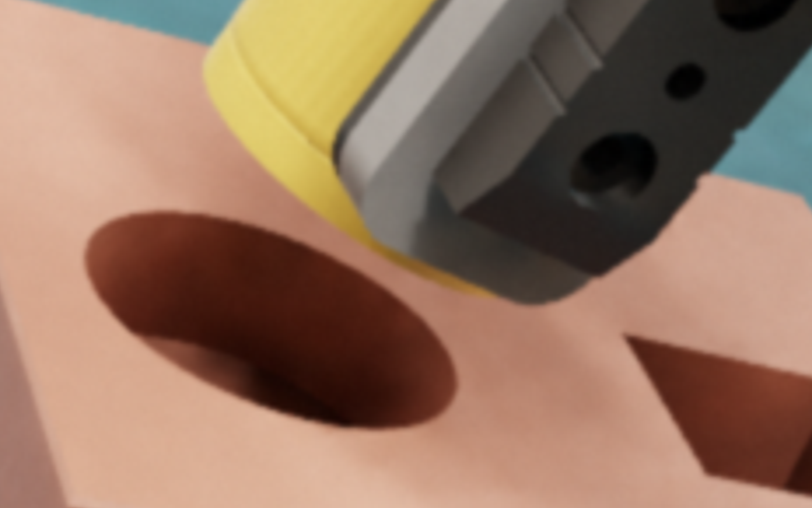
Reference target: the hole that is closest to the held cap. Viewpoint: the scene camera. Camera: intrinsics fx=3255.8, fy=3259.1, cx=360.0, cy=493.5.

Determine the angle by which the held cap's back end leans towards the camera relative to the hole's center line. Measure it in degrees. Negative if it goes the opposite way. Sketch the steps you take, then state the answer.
If it were straight, the held cap would be seen about 68° from end-on
It's seen about 72° from end-on
Its back end leans 72 - 68 = 4° farther from the camera, so its leading end points closer to the camera
Answer: -4
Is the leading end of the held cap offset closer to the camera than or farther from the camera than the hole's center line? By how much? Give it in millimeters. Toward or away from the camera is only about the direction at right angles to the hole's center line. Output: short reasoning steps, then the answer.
Leading end at (367, 168), hole at (273, 316)
Gap along the axis ≈ 14.4 mm
Pushed straight in, it lands at (302, 323)
Its miss has a component of 5.4 px farther from the camera
Scale that way ≈ 5.26 px/mm
Offset = 5.4 / 5.26 = 1.0 mm
Answer: Farther, 1.0 mm
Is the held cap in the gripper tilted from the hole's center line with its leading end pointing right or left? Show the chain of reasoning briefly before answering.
Leading end at (367, 168)
10 mm back along its center line: (440, 68)
If it were straight, that would be at (415, 56)
The difference has a component of 28.1 px right
At about 13.06 px/mm, that's 28.1 / 13.06 = 2.2 mm
Its back end leans asin(2.2 / 10) = 13° that way, so its leading end points left
Answer: Left
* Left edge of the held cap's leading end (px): (206, 55)
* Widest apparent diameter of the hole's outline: 397 px
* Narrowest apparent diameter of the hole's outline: 167 px
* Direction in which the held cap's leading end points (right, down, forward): [-0.56, 0.73, 0.39]
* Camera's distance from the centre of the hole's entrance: 26.0 cm
